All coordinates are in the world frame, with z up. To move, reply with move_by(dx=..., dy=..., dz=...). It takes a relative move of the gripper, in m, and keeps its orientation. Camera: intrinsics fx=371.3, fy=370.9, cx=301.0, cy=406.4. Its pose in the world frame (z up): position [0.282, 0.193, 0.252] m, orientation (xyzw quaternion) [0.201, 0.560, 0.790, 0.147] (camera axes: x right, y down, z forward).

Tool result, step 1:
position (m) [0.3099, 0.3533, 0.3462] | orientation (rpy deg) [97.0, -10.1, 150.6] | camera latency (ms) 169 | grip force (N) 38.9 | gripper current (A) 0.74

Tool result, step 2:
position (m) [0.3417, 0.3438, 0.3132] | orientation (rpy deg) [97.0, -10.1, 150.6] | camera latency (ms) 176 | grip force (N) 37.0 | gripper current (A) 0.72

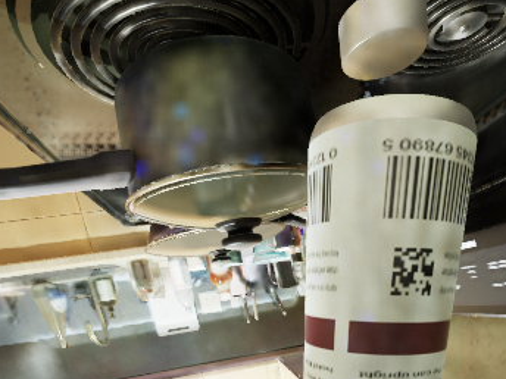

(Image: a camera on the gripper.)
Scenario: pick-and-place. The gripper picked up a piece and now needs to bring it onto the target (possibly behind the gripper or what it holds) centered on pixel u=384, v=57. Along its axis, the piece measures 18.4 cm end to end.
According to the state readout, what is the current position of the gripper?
[0.3417, 0.3438, 0.3132]
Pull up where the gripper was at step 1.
[0.3099, 0.3533, 0.3462]
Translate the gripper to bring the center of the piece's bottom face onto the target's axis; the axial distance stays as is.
move_by(dx=0.0005, dy=-0.0001, dz=0.0000)
